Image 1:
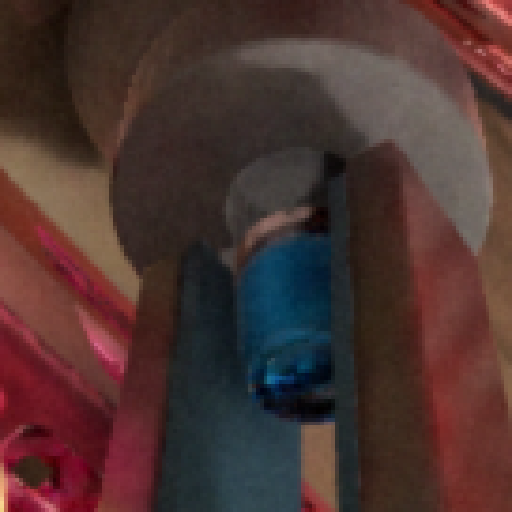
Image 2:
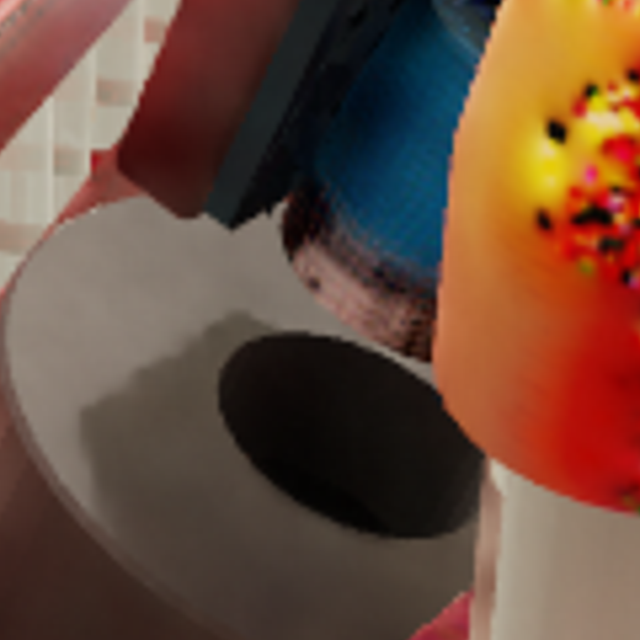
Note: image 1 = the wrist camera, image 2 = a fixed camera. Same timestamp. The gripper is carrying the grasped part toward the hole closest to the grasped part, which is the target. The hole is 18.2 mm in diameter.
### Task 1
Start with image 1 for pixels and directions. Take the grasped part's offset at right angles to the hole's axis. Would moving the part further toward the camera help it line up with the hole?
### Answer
No

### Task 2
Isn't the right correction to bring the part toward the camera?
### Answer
No

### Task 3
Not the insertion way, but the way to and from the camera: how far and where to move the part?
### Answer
1.8 mm farther from the camera

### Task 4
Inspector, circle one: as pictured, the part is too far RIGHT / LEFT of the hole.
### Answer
Right

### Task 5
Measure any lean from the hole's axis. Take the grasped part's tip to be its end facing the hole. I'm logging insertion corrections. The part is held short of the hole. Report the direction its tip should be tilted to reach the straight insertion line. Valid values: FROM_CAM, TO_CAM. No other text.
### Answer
FROM_CAM

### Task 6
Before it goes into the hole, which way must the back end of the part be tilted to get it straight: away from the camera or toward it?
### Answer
The back end must be tilted 3° toward the camera.
